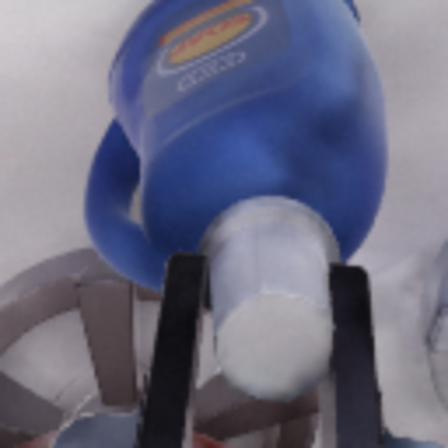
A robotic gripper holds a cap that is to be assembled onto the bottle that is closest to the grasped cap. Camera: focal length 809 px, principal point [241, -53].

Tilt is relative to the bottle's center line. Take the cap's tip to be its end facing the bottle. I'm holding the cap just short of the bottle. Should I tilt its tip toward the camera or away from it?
Toward the camera.
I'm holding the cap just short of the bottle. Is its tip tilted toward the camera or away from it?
Away from the camera.
